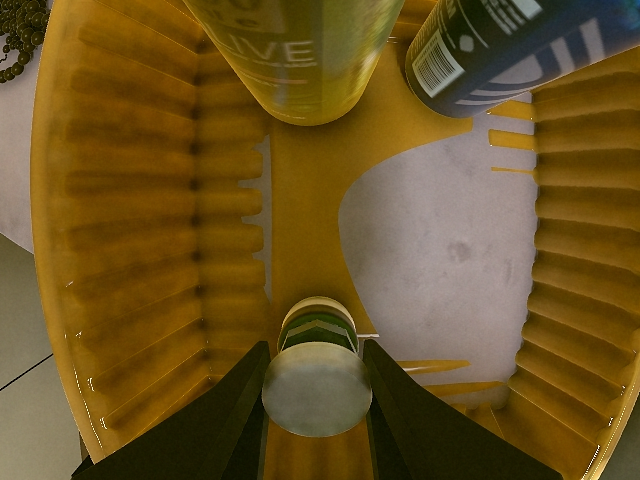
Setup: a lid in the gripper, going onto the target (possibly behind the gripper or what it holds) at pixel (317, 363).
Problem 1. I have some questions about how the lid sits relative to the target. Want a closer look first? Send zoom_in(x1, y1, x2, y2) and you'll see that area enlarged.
zoom_in(250, 270, 410, 430)
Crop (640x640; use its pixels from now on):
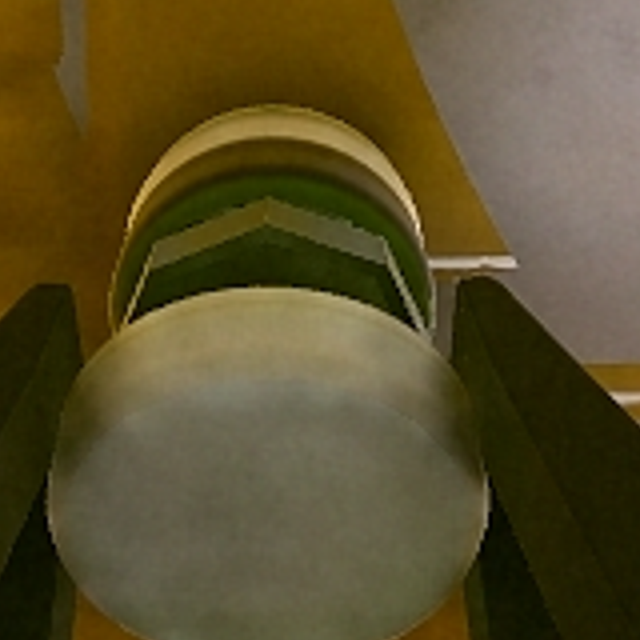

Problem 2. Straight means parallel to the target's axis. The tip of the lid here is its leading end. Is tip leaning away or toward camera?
toward

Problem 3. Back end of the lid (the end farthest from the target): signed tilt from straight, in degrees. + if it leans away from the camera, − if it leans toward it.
9°

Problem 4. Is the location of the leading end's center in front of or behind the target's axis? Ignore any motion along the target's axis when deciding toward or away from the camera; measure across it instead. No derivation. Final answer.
Behind

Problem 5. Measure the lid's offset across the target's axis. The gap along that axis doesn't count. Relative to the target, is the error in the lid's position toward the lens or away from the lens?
Away from the lens

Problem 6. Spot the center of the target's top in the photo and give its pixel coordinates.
(271, 374)

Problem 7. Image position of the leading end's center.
(268, 456)

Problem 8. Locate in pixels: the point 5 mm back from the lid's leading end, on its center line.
(267, 498)

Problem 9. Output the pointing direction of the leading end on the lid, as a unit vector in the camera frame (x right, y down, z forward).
[0.00, -0.27, 0.96]

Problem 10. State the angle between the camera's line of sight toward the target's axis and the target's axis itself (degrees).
28 deg

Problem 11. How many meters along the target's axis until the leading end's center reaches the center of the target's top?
0.0097 m

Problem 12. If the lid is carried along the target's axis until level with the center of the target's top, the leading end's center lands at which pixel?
(269, 397)
